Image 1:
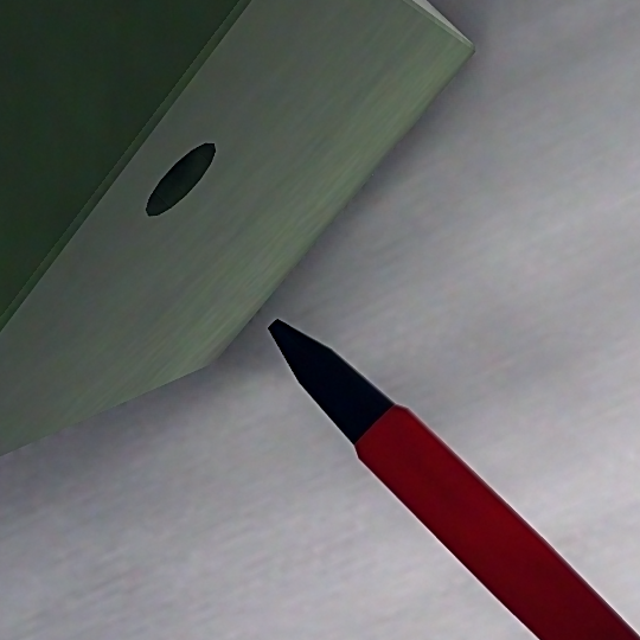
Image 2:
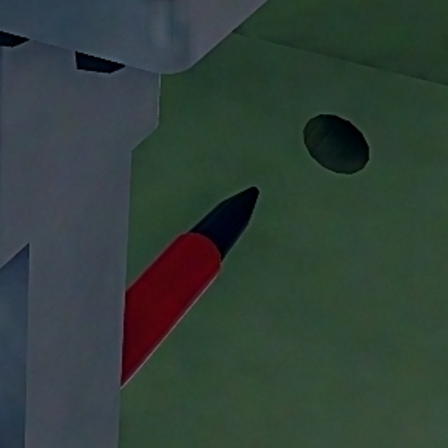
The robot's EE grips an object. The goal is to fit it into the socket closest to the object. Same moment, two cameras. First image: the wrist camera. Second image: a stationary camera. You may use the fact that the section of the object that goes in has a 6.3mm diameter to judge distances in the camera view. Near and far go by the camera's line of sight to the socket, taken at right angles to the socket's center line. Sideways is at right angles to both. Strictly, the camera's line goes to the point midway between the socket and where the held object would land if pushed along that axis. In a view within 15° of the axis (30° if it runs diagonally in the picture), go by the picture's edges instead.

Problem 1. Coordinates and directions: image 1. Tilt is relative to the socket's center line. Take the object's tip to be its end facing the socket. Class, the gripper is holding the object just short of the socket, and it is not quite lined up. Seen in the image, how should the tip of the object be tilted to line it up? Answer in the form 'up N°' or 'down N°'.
down 2°
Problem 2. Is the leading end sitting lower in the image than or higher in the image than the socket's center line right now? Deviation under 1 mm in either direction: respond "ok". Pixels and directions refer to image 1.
lower
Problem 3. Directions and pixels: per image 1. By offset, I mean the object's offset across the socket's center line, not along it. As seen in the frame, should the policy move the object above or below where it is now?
Above
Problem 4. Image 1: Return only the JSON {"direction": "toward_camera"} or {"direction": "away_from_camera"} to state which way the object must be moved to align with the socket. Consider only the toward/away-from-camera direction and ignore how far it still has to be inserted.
{"direction": "away_from_camera"}
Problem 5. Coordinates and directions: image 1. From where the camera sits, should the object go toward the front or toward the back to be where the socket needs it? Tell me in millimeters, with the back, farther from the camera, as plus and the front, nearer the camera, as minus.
+1.7 mm
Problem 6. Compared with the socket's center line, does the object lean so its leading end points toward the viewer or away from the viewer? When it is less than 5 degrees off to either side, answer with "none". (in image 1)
none
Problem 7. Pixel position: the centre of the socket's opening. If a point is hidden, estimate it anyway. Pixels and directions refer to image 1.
(181,180)
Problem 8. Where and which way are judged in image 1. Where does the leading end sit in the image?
(272,323)
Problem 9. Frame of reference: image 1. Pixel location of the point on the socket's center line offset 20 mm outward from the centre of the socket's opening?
(353,340)
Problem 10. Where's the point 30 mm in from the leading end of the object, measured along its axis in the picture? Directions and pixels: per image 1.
(527,576)
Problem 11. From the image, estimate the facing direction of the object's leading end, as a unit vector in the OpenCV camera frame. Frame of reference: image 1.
[-0.71, -0.70, 0.00]
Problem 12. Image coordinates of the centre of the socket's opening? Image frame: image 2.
(336,144)
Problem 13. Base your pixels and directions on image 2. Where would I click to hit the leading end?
(254,191)
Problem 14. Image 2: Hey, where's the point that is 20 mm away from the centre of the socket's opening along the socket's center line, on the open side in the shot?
(256,247)
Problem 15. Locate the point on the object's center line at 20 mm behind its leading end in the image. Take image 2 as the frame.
(161,295)
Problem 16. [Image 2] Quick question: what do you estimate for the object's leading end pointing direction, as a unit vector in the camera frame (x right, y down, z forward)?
[0.35, -0.51, 0.79]
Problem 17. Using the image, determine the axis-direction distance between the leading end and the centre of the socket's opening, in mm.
14.3 mm
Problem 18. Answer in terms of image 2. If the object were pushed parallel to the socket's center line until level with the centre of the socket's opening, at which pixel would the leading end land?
(311,119)
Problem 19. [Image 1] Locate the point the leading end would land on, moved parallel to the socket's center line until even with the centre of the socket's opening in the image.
(147,207)
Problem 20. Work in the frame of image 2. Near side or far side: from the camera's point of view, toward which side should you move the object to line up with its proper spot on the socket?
Far side
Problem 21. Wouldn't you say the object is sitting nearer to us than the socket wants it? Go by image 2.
Yes
